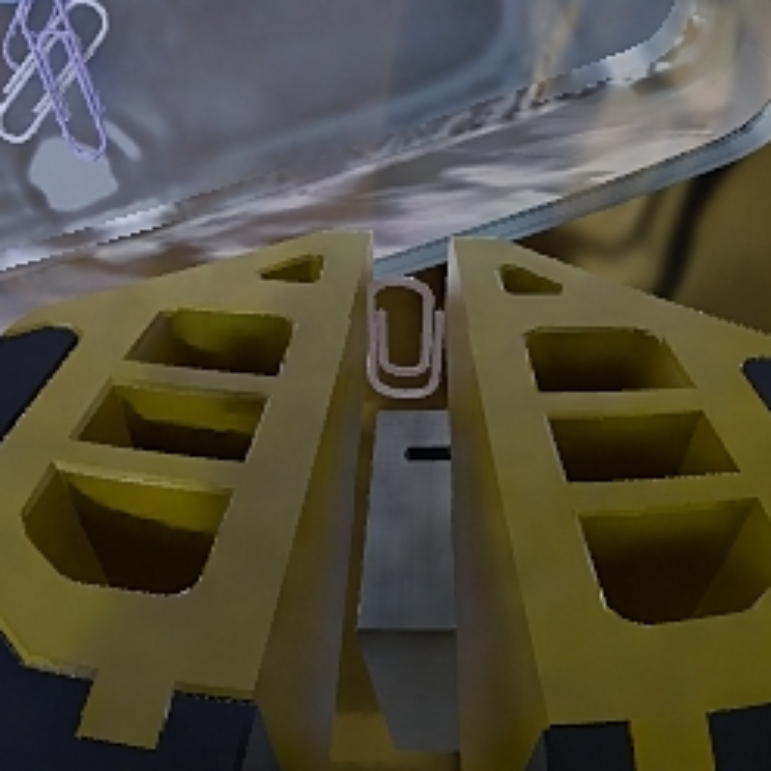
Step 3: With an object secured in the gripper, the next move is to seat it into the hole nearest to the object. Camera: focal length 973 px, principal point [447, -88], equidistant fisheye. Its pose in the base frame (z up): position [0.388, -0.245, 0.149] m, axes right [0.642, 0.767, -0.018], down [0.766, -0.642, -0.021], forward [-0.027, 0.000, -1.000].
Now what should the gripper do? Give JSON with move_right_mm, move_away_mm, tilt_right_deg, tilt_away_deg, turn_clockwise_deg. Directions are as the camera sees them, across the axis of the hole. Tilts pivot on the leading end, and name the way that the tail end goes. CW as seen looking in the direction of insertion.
{"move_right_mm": 3.8, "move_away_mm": -8.0, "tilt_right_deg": -4, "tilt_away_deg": 19, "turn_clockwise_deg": -1}
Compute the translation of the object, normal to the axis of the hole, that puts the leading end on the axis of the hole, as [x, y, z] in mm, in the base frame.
[5.0, 2.1, 7.0]
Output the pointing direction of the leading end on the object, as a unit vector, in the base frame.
[0.56, -0.54, -0.64]
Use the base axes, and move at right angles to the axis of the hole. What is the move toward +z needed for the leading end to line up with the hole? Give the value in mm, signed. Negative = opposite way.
+7.0
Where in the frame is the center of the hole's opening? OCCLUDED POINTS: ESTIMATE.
[444, 453]
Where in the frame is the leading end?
[403, 395]
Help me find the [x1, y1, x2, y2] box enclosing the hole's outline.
[403, 444, 485, 461]
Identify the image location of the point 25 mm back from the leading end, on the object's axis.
[405, 297]
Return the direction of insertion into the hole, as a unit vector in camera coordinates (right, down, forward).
[0.07, 0.93, 0.35]
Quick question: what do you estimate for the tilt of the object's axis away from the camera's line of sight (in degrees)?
23°
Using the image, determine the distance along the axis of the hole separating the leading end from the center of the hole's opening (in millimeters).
2.3 mm
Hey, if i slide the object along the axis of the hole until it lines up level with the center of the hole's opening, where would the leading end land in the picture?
[405, 407]
